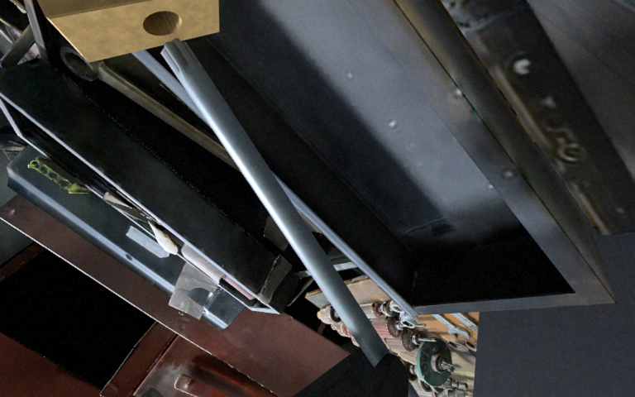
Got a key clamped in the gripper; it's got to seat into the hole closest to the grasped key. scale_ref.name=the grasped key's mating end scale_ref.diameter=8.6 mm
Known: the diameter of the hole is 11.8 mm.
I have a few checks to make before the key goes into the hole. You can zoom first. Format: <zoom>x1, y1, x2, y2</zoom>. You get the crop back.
<zoom>80, 0, 260, 180</zoom>
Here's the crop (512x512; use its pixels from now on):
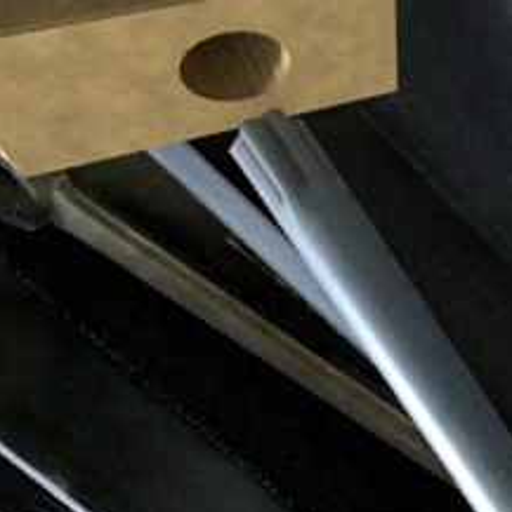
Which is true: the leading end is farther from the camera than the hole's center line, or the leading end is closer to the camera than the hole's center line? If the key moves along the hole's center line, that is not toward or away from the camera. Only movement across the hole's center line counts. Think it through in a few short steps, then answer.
Leading end at (263, 130), hole at (236, 68)
Gap along the axis ≈ 8.2 mm
Pushed straight in, it lands at (229, 58)
Its miss has a component of 11.8 px closer to the camera
Scale that way ≈ 6.21 px/mm
Offset = 11.8 / 6.21 = 1.9 mm
Answer: closer
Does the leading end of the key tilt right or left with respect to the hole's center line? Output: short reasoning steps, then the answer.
Leading end at (263, 130)
30 mm back along its center line: (421, 365)
If it were straight, that would be at (383, 382)
The difference has a component of 41.5 px right
At about 8.86 px/mm, that's 41.5 / 8.86 = 4.7 mm
Its tail end leans asin(4.7 / 30) = 9° that way, so its leading end points left
Answer: left
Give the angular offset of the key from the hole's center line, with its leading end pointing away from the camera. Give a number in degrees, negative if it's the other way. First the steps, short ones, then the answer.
If it were straight, the key would be seen about 61° from end-on
It's seen about 62° from end-on
Its tail end leans 62 - 61 = 1° farther from the camera, so its leading end points closer to the camera
Answer: -1
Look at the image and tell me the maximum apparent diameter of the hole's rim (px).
111
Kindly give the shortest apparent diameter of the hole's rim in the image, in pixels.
70
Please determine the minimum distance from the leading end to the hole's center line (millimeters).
1.9
